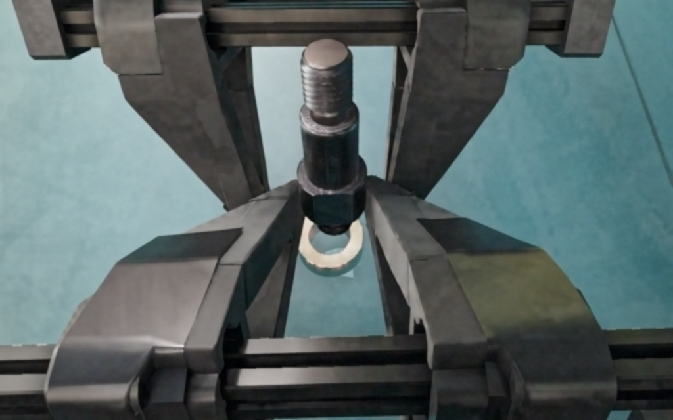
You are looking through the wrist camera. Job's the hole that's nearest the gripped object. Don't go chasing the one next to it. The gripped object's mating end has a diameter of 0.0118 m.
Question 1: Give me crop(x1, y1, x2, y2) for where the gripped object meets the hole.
crop(240, 120, 430, 310)
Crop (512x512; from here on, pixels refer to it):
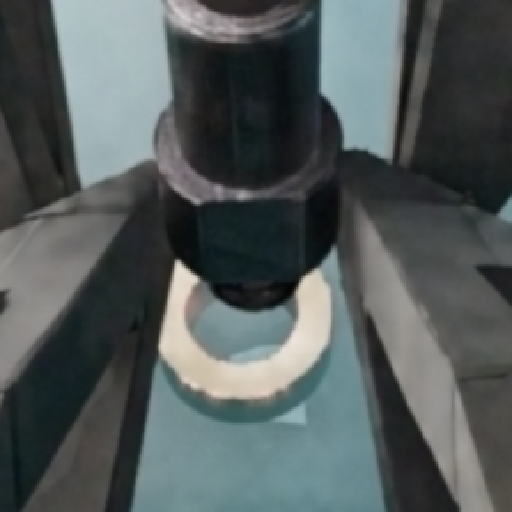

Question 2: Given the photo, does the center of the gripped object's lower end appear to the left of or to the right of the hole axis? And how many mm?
Right, 1.9 mm

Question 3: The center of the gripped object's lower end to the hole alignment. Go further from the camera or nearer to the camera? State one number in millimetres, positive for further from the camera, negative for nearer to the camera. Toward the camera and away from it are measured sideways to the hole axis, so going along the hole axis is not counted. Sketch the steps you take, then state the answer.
Lower end at (253, 277), hole at (241, 312)
Gap along the axis ≈ 21.7 mm
Pushed straight in, it lands at (259, 347)
Its miss has a component of 37.1 px nearer to the camera
Scale that way ≈ 6.76 px/mm
Offset = 37.1 / 6.76 = 5.5 mm
=> 5.5

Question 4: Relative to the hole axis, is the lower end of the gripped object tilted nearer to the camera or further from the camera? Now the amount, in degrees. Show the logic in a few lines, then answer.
If it were straight, the gripped object would be seen about 26° from end-on
It's seen about 34° from end-on
Its back end leans 34 - 26 = 8° further from the camera, so its lower end points nearer to the camera
=> Nearer, 8°

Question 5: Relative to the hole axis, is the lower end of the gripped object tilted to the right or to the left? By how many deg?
Left, 1°

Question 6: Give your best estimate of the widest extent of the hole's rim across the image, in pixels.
113 px

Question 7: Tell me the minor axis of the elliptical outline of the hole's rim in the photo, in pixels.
102 px

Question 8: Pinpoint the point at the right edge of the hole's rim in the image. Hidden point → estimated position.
(297, 306)

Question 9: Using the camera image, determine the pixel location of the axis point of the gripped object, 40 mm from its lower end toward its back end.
(241, 45)

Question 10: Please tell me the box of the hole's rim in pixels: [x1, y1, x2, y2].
[185, 261, 297, 364]

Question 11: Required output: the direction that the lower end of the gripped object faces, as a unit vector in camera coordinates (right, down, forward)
[0.02, 0.58, 0.81]

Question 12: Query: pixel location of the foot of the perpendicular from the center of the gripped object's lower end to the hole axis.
(233, 238)
